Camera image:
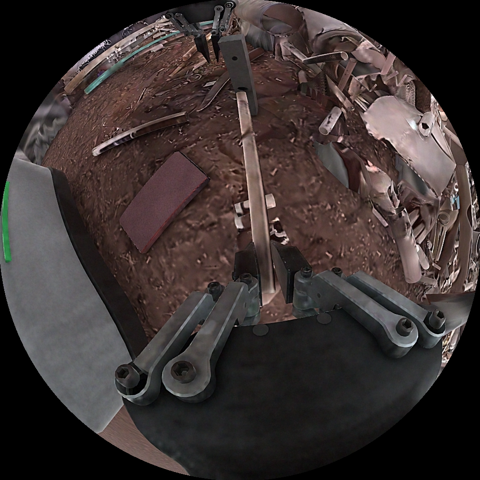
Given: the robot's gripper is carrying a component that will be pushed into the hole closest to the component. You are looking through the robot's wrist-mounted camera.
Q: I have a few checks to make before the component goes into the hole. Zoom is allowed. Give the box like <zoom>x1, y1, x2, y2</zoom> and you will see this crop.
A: <zoom>190, 50, 290, 150</zoom>
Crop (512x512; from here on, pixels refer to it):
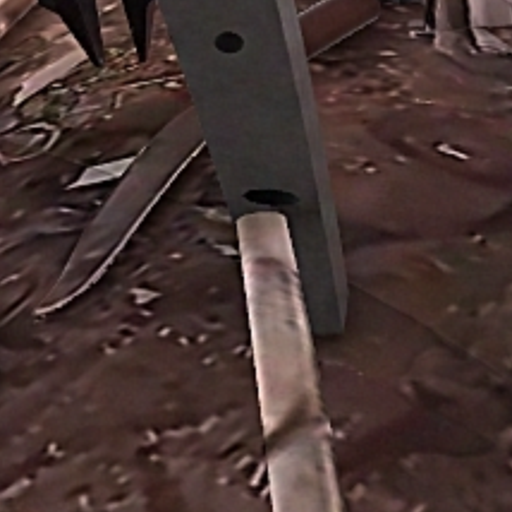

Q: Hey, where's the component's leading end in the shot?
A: x=260, y=218

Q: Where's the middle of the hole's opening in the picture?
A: x=271, y=197

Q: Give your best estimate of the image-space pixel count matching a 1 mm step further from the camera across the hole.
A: 2.3

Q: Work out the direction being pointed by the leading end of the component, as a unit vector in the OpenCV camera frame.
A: [-0.07, -0.97, 0.22]

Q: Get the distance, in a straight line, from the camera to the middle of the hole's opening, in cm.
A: 28.6 cm

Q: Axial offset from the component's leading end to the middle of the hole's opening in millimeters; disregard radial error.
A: 11.3 mm

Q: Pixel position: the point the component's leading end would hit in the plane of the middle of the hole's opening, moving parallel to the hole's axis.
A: x=265, y=196

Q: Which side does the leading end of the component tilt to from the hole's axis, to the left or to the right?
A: left

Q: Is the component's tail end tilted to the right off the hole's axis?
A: yes

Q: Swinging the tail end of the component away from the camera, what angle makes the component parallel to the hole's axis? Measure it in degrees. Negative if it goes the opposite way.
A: 16

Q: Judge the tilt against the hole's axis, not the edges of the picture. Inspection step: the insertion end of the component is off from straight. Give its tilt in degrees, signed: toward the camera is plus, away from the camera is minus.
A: -16°
